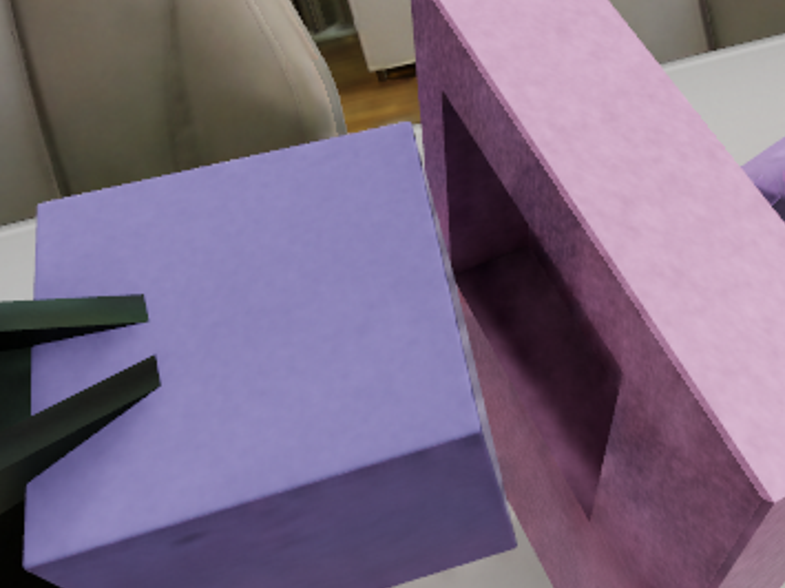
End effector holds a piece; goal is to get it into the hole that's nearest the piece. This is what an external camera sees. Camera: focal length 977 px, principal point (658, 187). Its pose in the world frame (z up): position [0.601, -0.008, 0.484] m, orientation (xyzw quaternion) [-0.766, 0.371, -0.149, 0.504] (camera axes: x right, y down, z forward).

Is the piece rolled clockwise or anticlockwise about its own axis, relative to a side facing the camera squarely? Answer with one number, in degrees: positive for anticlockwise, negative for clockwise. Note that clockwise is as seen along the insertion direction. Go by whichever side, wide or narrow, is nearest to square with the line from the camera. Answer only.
27
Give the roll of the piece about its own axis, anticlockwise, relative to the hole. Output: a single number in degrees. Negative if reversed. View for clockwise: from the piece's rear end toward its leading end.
0
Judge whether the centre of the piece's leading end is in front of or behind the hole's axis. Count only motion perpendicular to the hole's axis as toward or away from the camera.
In front
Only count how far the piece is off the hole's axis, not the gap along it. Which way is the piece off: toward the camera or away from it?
Toward the camera, 2.8 mm.
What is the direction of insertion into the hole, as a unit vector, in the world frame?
[0.97, -0.26, 0.00]
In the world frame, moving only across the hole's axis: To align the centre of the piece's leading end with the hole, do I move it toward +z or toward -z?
-z
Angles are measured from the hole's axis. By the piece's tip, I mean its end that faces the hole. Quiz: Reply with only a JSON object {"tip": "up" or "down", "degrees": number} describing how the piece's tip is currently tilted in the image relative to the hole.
{"tip": "down", "degrees": 9}
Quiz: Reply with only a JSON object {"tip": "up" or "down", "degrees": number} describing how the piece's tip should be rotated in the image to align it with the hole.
{"tip": "up", "degrees": 9}
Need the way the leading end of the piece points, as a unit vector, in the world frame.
[0.87, -0.50, -0.02]
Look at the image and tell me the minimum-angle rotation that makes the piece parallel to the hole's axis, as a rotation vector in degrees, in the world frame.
[0, -1, 15]
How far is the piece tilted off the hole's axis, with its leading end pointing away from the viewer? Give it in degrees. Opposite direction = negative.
-12
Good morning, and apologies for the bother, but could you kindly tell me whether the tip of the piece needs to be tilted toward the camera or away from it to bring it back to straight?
Away
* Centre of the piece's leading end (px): (466, 341)
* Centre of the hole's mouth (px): (519, 314)
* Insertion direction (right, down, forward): [0.84, -0.35, 0.41]
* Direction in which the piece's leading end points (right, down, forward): [0.95, -0.23, 0.20]
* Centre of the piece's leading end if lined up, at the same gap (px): (462, 340)
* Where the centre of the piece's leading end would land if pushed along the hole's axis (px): (524, 315)
